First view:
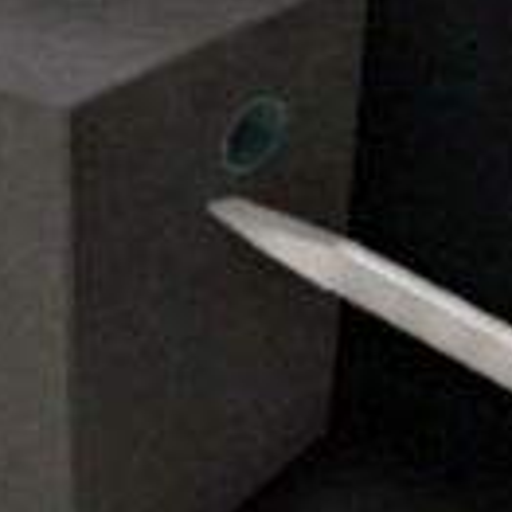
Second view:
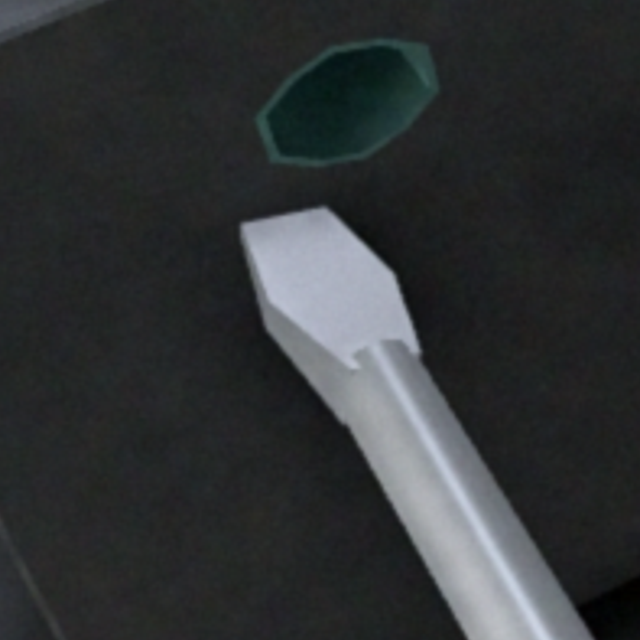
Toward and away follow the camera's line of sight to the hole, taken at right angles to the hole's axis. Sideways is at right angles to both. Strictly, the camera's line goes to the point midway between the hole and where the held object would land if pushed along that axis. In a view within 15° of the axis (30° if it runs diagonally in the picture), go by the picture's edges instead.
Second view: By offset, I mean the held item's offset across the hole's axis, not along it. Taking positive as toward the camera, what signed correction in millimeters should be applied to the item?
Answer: +4 mm
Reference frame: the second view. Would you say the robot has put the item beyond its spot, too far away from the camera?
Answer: Yes
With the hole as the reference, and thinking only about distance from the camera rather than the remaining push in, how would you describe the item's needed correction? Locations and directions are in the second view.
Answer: Closer to the camera
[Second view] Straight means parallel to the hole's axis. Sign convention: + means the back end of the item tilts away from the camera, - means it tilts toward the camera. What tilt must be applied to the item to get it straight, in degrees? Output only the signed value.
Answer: -10
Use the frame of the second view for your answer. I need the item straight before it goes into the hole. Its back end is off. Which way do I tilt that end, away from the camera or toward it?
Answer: Toward the camera.
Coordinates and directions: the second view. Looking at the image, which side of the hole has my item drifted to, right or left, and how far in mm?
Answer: Left, 7 mm
